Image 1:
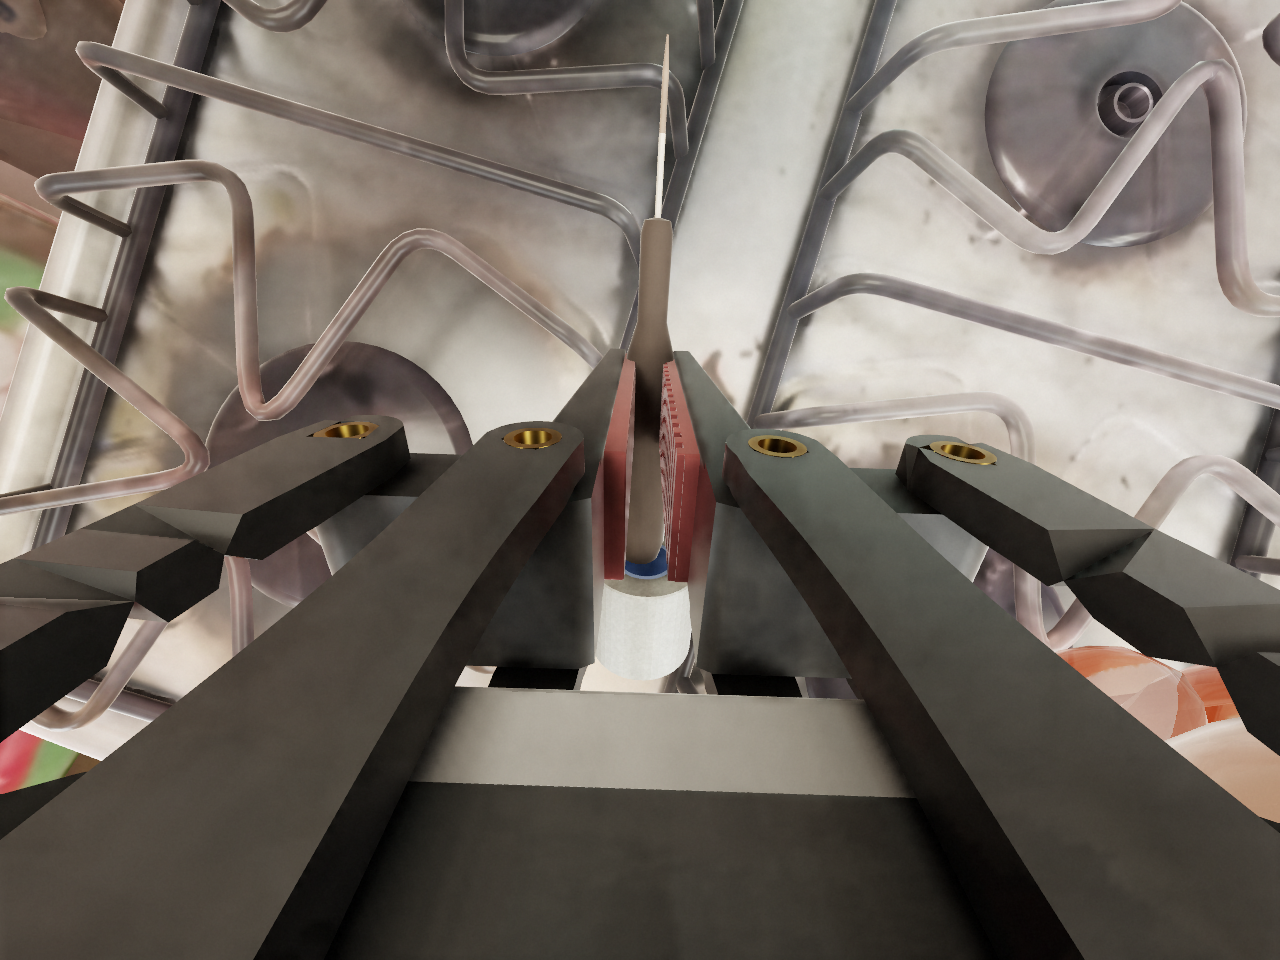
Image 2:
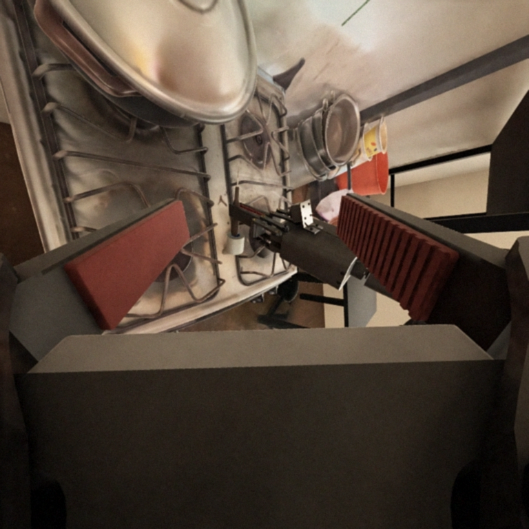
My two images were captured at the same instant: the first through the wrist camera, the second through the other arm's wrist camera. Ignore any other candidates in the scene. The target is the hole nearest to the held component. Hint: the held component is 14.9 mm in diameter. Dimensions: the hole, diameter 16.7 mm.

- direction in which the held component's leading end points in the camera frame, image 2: [-0.15, 0.78, 0.61]
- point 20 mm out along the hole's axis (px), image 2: [236, 226]
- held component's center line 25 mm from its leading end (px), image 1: [643, 488]

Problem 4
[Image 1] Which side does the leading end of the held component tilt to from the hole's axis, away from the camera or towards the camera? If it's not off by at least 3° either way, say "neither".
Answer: neither
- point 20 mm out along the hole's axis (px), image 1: [648, 506]
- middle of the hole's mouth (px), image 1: [645, 558]

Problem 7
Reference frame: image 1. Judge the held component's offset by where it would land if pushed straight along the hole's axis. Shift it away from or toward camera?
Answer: Toward

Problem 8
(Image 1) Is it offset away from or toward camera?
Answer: Away
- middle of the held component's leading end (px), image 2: [234, 234]

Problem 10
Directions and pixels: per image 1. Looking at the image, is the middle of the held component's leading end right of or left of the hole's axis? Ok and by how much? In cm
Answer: 0.2 cm left

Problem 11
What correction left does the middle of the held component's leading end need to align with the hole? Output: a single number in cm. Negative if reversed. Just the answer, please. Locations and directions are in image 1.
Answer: -0.2
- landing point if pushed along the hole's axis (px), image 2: [234, 234]
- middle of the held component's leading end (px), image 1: [639, 554]
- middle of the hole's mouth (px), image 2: [235, 235]
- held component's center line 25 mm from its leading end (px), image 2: [235, 223]
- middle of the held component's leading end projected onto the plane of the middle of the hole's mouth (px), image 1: [639, 555]
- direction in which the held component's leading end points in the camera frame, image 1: [-0.04, 0.87, 0.49]

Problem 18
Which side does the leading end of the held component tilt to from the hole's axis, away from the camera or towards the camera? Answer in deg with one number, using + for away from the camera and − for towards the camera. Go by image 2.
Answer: 0
